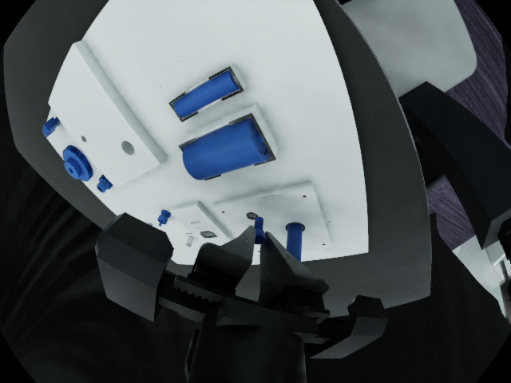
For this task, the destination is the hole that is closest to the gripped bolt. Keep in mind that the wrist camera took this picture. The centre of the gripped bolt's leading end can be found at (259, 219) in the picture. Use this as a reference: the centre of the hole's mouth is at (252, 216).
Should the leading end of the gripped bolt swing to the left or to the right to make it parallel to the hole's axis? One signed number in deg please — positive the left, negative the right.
-3
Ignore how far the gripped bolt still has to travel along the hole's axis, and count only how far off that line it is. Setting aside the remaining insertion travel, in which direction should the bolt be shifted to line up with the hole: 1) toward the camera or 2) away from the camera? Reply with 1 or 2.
2
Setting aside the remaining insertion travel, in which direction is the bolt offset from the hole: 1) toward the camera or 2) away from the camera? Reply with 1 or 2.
1
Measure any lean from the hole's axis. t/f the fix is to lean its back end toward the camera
false
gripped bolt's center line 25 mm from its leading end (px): (257, 236)
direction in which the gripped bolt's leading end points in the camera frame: [0.08, -0.49, 0.87]
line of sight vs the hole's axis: 54°
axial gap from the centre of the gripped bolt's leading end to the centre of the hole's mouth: 11.0 mm
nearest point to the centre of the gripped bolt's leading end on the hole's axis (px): (250, 224)
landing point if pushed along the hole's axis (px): (261, 211)
